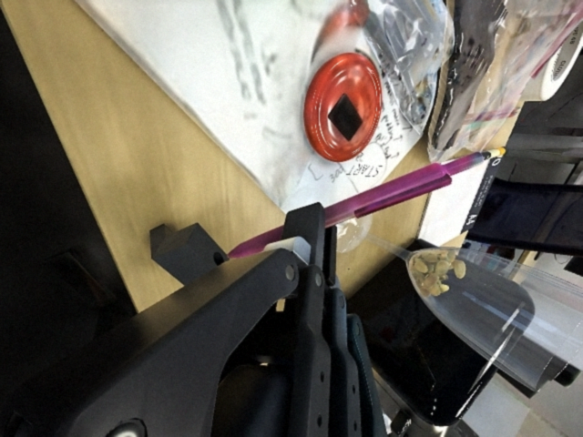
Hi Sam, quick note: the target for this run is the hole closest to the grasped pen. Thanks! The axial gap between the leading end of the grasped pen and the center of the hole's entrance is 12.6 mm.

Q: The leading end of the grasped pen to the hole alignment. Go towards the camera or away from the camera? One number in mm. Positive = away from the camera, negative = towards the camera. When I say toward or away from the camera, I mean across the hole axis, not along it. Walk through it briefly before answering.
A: Leading end at (228, 256), hole at (218, 259)
Gap along the axis ≈ 12.6 mm
Pushed straight in, it lands at (212, 262)
Its miss has a component of 6.9 px towards the camera
Scale that way ≈ 0.84 px/mm
Offset = 6.9 / 0.84 = 8.2 mm
Final answer: 8.2

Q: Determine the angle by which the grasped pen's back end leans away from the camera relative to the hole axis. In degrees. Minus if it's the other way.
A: -12

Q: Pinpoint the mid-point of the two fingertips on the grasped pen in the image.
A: (311, 219)

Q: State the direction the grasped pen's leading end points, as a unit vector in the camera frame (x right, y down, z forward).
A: [-0.85, 0.35, 0.40]

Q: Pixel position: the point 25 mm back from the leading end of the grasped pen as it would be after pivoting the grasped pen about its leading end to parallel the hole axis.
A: (260, 243)
